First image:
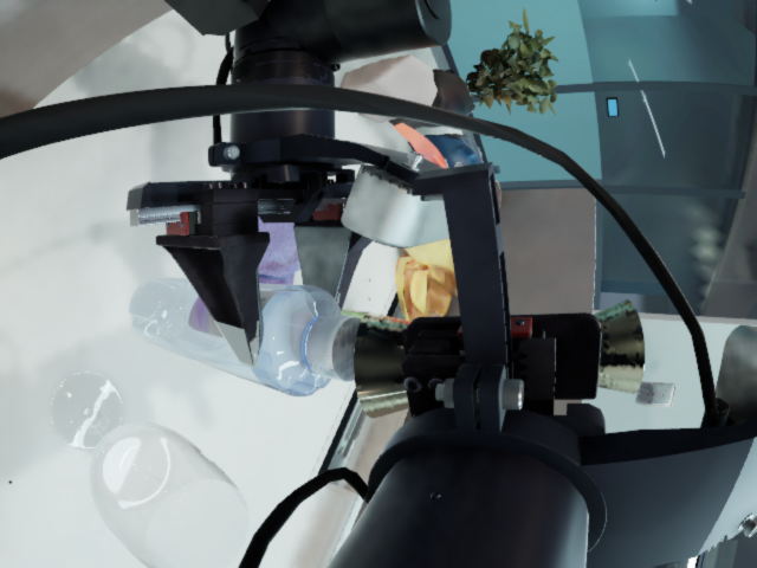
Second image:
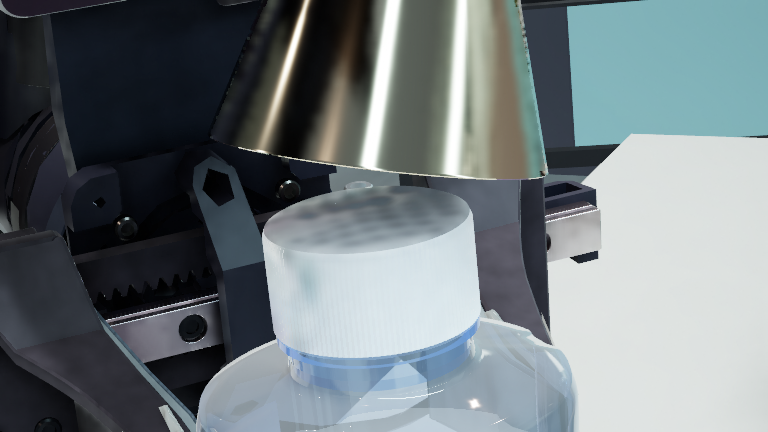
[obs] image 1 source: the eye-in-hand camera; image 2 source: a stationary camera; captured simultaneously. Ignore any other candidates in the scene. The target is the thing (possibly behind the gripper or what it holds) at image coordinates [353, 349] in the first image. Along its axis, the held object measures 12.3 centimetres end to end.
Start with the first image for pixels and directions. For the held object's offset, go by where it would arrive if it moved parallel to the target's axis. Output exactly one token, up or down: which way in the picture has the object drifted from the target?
down
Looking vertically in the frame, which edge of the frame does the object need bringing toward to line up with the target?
The top edge
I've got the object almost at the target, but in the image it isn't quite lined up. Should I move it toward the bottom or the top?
top
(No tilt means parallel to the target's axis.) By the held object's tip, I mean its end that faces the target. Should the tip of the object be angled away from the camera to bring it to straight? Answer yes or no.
yes
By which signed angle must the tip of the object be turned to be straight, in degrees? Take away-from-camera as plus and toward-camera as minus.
+11.6°
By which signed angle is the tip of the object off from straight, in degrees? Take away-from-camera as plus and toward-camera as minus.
-11.6°
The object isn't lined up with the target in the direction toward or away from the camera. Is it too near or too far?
Too far
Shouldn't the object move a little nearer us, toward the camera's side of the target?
Yes
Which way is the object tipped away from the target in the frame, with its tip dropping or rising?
dropping
